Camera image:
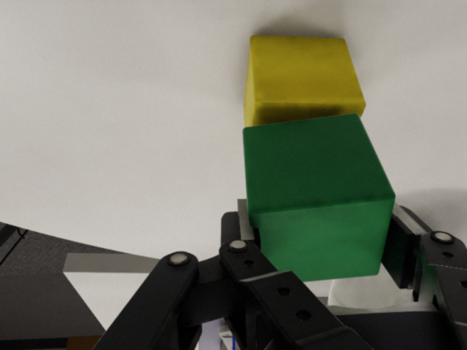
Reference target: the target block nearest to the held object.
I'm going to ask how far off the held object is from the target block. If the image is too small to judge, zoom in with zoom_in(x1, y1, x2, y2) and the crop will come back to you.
zoom_in(130, 50, 400, 320)
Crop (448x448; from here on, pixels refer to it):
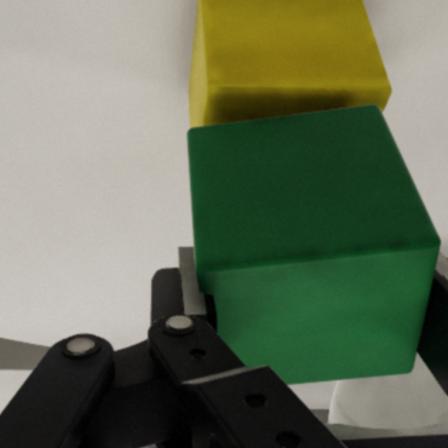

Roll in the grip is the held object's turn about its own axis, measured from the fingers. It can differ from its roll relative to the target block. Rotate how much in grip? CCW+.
-7°

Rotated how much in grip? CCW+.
+7°

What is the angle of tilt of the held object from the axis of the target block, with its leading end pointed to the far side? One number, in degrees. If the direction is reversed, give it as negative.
10

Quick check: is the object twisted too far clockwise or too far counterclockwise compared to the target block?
counterclockwise

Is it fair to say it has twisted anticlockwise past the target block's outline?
Yes

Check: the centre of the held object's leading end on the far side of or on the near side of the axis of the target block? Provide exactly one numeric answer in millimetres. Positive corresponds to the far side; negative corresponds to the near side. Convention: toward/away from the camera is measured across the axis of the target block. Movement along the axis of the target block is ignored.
3.1

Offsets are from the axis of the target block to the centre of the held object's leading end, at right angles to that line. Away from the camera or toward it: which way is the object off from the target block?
away

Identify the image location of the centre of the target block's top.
(283, 151)

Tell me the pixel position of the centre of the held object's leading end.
(283, 184)

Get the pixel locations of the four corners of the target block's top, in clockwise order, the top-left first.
(207, 85), (395, 90), (344, 204), (192, 201)

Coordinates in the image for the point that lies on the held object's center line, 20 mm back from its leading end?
(294, 234)

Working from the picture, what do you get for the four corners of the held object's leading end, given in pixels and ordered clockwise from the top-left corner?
(185, 125), (379, 100), (365, 234), (205, 252)

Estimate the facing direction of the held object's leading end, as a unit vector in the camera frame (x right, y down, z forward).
[-0.02, -0.68, 0.73]

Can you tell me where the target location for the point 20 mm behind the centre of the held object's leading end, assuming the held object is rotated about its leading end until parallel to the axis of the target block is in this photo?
(292, 243)

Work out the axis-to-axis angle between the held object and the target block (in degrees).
10
